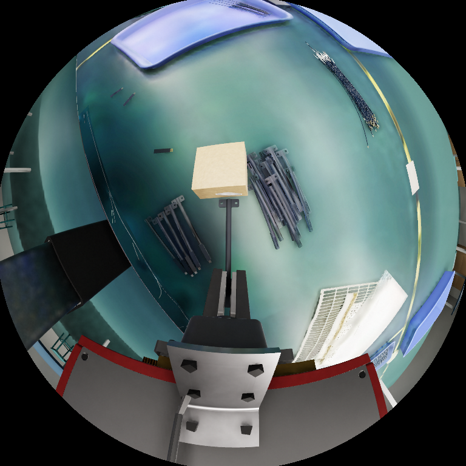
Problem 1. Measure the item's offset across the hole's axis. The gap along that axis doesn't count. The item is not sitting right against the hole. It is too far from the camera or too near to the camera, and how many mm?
Too far from the camera, by 3.6 mm.
